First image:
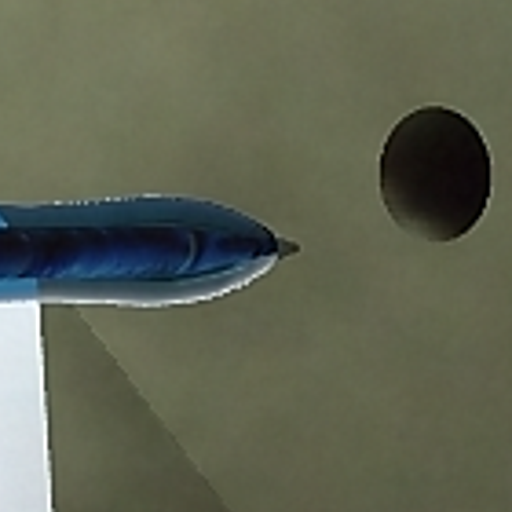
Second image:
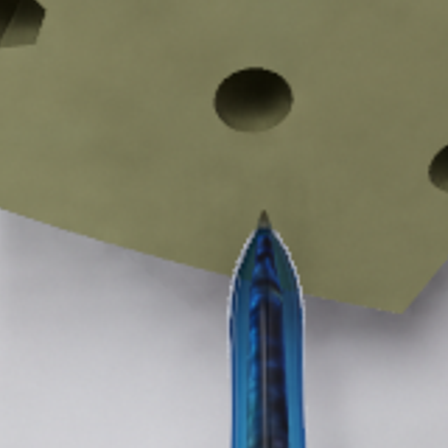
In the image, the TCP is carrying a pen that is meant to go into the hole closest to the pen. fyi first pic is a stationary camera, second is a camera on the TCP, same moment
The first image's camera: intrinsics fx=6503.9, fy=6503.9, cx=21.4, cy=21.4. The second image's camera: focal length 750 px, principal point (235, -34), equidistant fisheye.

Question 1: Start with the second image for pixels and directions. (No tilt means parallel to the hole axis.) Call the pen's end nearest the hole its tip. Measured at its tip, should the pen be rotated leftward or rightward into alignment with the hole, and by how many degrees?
Leftward, 3°

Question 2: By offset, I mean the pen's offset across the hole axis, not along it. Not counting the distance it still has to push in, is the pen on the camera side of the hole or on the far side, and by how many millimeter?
On the far side, 6.8 mm.

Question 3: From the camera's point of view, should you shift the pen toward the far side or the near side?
The near side

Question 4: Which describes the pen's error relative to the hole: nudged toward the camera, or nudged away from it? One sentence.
It's nudged away from the camera.
